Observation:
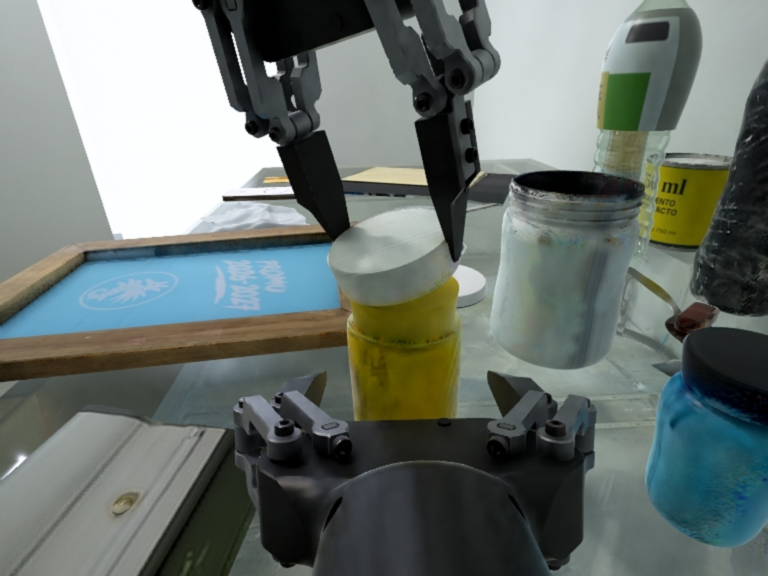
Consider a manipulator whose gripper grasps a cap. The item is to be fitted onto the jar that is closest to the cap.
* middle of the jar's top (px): (403, 285)
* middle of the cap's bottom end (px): (399, 267)
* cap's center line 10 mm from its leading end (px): (393, 248)
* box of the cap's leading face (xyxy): [341, 234, 460, 306]
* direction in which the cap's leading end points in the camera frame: [0.29, 0.79, 0.54]
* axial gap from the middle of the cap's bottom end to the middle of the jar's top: 11.2 mm
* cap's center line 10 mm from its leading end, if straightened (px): (399, 246)
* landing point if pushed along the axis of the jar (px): (399, 288)
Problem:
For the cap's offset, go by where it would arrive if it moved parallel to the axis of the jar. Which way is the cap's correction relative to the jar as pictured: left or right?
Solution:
Right
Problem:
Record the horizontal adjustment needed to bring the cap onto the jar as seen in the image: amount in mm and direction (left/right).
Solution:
1.9 mm right
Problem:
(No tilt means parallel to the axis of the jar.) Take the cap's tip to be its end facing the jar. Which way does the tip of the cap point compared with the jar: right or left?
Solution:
Right
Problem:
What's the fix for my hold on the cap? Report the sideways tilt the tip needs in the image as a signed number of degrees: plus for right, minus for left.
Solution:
-15.1°
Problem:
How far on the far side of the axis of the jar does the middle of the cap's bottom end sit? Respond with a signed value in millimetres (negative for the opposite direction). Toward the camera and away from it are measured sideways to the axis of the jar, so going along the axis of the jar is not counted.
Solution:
-4.0
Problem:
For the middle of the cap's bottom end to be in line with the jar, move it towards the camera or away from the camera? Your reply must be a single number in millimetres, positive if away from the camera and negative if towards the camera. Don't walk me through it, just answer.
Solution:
+4.0
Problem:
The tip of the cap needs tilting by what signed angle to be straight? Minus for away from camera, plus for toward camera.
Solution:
+8.9°
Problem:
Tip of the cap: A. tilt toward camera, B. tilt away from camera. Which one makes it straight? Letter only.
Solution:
A
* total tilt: 17.5 deg
